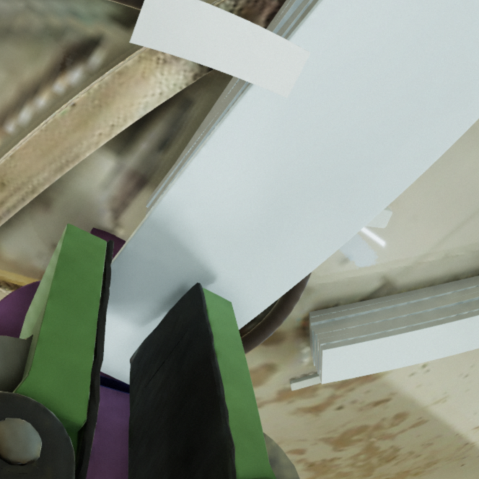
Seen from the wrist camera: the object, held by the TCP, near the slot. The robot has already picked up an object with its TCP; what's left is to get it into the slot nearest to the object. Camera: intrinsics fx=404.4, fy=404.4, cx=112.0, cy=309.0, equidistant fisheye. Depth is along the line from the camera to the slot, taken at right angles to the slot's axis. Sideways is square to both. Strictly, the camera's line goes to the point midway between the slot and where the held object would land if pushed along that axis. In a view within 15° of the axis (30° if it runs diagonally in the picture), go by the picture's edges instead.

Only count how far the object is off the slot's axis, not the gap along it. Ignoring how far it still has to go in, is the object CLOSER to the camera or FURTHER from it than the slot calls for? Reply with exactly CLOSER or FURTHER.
FURTHER
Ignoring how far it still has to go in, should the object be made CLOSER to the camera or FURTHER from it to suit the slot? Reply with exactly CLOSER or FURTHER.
CLOSER
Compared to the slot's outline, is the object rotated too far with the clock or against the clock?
with
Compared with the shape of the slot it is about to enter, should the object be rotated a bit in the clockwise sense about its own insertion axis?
No
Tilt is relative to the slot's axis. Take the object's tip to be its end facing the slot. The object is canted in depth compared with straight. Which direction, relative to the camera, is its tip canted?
Toward the camera
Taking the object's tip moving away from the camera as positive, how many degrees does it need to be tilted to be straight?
4°
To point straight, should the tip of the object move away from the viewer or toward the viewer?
away
